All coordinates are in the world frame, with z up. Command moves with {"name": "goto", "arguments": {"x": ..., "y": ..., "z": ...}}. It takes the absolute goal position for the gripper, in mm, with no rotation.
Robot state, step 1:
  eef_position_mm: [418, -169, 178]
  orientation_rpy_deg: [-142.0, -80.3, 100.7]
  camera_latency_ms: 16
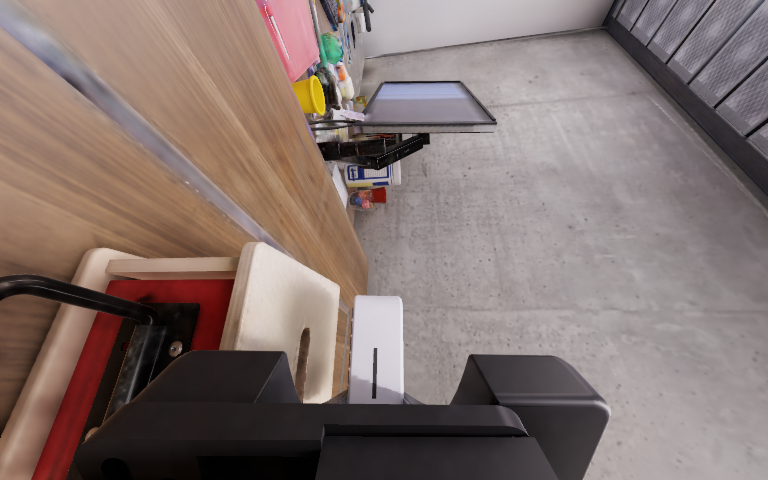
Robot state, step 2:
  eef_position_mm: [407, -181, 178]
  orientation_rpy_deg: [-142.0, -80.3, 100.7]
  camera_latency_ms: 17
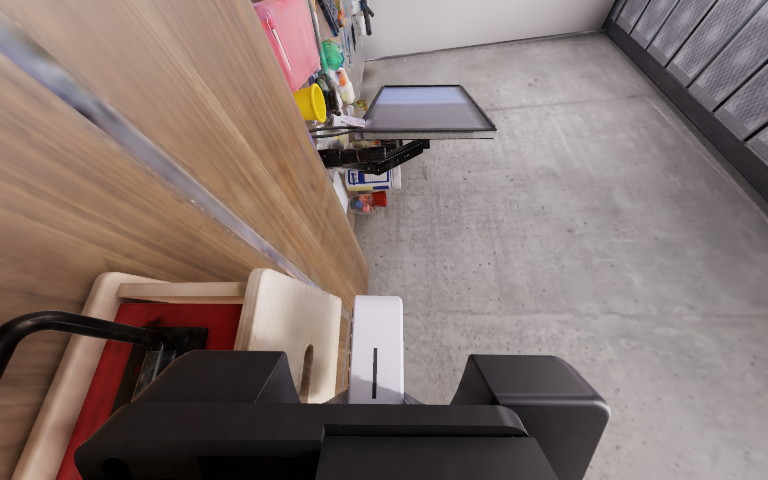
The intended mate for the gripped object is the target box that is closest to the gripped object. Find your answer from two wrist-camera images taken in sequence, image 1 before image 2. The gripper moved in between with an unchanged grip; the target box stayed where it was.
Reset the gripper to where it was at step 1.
{"name": "goto", "arguments": {"x": 418, "y": -169, "z": 178}}
